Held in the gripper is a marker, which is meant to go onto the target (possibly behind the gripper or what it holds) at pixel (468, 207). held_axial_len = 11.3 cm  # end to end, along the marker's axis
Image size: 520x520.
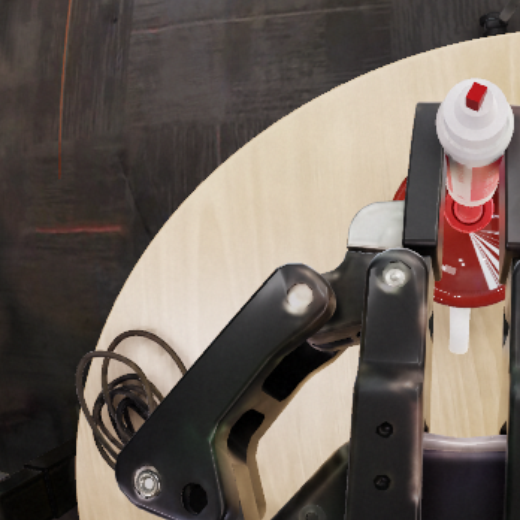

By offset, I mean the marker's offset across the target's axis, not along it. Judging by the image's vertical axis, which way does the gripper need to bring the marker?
Down
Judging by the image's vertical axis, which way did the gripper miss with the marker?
Up
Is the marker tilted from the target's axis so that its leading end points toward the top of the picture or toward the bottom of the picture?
down
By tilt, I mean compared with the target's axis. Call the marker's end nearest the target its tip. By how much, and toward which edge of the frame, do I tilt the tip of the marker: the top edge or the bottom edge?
4° toward the top edge
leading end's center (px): (471, 181)
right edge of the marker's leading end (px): (496, 181)
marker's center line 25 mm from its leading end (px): (472, 170)
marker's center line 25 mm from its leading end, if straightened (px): (472, 175)
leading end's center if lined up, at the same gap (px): (468, 207)
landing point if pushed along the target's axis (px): (471, 182)
